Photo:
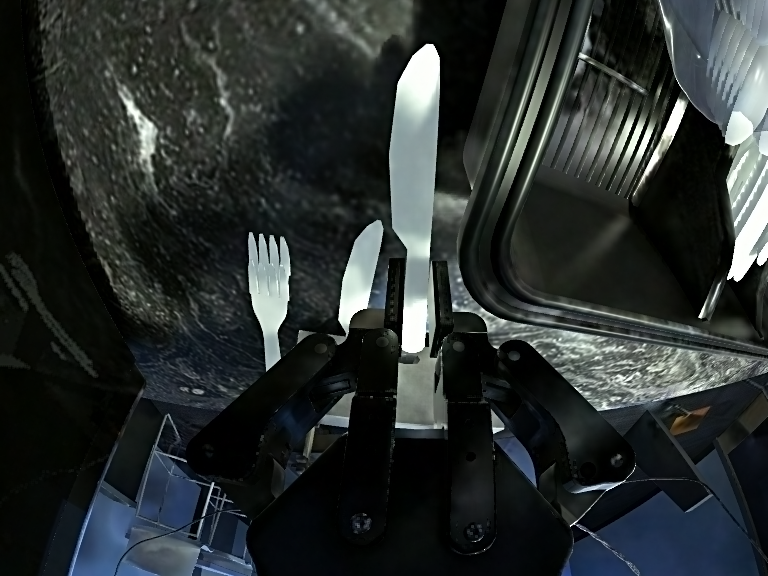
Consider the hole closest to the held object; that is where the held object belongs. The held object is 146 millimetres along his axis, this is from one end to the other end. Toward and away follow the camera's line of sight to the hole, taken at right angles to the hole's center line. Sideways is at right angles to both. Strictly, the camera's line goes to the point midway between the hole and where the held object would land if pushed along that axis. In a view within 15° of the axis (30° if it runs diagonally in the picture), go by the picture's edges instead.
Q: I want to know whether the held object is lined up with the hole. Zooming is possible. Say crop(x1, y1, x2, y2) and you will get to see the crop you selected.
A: crop(370, 280, 470, 380)
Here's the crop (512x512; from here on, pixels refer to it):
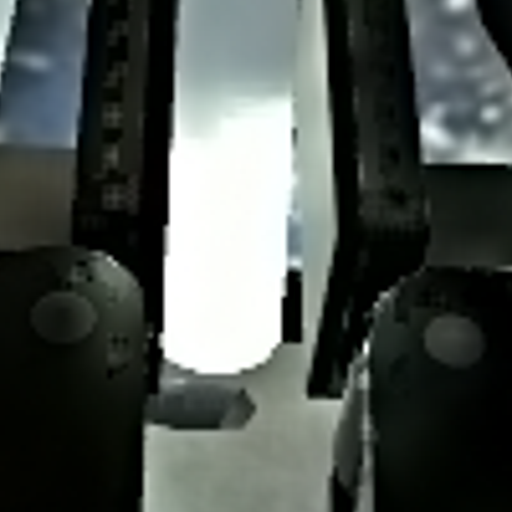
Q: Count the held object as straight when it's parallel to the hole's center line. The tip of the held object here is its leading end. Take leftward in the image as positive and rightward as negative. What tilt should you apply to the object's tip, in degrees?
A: 16°
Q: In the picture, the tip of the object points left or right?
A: right
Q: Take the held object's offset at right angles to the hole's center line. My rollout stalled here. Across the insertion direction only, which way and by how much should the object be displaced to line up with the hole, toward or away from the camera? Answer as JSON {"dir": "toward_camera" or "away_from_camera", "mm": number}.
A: {"dir": "toward_camera", "mm": 1.0}
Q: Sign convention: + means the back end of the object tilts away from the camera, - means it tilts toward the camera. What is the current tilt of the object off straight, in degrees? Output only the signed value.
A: +7
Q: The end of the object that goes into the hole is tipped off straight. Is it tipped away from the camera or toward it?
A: toward
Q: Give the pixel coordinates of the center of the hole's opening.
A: (180, 405)
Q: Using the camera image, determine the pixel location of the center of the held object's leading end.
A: (217, 368)
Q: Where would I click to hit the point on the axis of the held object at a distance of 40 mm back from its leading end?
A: (225, 100)
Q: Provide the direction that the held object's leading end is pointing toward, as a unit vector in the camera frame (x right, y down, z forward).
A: [0.04, 0.73, 0.68]
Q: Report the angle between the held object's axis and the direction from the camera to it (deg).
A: 36 degrees
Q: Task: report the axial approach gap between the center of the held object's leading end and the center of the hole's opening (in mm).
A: 10.7 mm
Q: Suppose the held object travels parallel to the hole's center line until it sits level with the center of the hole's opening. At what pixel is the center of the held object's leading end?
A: (196, 404)
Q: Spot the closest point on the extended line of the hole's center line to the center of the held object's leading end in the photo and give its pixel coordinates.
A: (200, 369)
